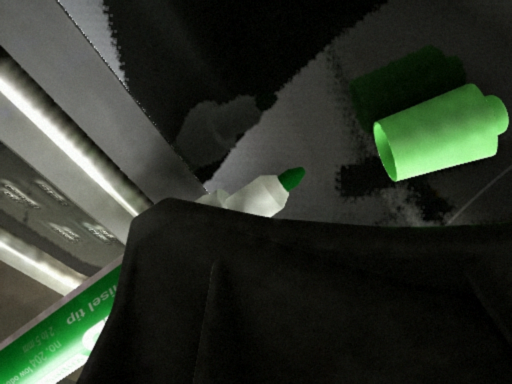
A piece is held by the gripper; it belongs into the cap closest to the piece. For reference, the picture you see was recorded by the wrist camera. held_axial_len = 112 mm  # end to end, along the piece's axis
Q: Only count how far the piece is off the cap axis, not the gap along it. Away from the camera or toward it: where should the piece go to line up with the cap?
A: Away from it

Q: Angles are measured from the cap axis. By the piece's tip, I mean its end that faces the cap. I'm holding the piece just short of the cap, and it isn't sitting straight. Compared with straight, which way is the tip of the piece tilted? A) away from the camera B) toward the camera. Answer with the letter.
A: B

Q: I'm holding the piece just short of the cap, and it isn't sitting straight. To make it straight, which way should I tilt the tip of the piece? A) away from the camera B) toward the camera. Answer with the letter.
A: A

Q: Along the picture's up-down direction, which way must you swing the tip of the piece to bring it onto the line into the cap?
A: Downward

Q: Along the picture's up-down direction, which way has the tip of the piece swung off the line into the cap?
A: Upward

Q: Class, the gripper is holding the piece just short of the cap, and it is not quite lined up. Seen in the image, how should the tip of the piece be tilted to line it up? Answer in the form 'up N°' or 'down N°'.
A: down 16°

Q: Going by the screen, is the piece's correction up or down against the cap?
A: The correction is down on the screen.

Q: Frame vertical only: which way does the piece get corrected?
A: Toward the bottom

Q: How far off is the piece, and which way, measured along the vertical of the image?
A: 2.2 mm toward the top
